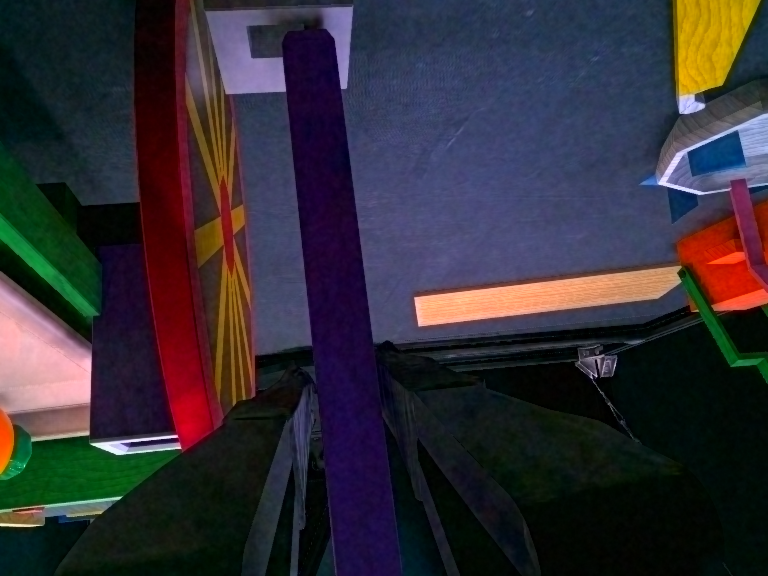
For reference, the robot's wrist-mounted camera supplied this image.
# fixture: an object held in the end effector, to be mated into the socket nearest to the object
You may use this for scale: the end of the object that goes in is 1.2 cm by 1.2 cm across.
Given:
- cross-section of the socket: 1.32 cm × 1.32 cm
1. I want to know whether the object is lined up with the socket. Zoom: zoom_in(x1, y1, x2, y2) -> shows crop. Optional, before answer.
zoom_in(180, 0, 430, 250)
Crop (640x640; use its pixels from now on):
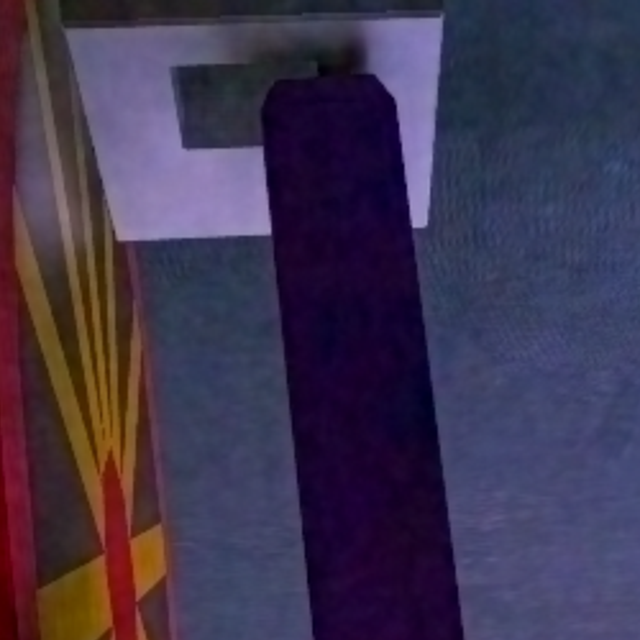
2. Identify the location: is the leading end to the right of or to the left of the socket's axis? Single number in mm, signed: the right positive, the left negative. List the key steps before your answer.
Leading end at (325, 106), socket at (247, 106)
Gap along the axis ≈ 2.9 mm
Pushed straight in, it lands at (323, 78)
Its miss has a component of 77.6 px to the right
Scale that way ≈ 10.88 px/mm
Offset = 77.6 / 10.88 = 7.1 mm
So: 7.1
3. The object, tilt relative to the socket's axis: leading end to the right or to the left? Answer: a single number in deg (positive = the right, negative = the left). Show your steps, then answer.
Leading end at (325, 106)
50 mm back along its center line: (384, 620)
If it were straight, that would be at (371, 627)
The difference has a component of 13.2 px to the right
At about 11.93 px/mm, that's 13.2 / 11.93 = 1.1 mm
Its rear end leans asin(1.1 / 50) = 1° that way, so its leading end points to the left
So: -1
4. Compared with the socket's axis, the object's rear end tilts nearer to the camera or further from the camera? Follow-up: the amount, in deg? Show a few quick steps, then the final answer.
Leading end at (325, 106)
50 mm back along its center line: (384, 620)
If it were straight, that would be at (371, 627)
The difference has a component of 5.8 px nearer to the camera
At about 3.68 px/mm, that's 5.8 / 3.68 = 1.6 mm
Its rear end leans asin(1.6 / 50) = 2° that way, so its leading end points further from the camera
So: nearer, 2°
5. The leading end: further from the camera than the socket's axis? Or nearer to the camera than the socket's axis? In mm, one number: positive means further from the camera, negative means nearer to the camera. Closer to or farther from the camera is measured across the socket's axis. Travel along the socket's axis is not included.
-3.9
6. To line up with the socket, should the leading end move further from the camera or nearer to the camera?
further
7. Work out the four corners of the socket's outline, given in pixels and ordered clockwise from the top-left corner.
(169, 65), (317, 60), (320, 144), (182, 149)
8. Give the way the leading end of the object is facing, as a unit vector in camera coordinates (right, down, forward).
[-0.13, -0.96, 0.27]
